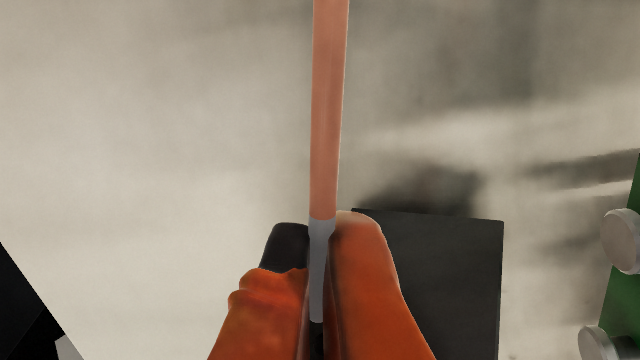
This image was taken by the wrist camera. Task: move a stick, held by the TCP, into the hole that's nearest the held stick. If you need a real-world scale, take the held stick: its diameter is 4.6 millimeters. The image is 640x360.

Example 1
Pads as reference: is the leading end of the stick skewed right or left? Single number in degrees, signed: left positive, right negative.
0
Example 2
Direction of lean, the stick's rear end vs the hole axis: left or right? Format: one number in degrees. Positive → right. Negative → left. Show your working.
Leading end at (317, 317)
50 mm back along its center line: (328, 62)
If it were straight, that would be at (253, 67)
The difference has a component of 73.1 px right
At about 7.33 px/mm, that's 73.1 / 7.33 = 10.0 mm
Its rear end leans asin(10.0 / 50) = 12° that way, so its leading end points left
Answer: 12
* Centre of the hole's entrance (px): (326, 343)
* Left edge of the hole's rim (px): (312, 347)
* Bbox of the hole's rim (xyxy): [312, 331, 340, 355]
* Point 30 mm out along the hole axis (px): (298, 228)
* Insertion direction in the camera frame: [0.17, 0.85, 0.50]
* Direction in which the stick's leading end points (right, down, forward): [-0.03, 0.86, 0.51]
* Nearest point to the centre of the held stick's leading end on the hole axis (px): (320, 317)
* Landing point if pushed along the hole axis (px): (324, 343)
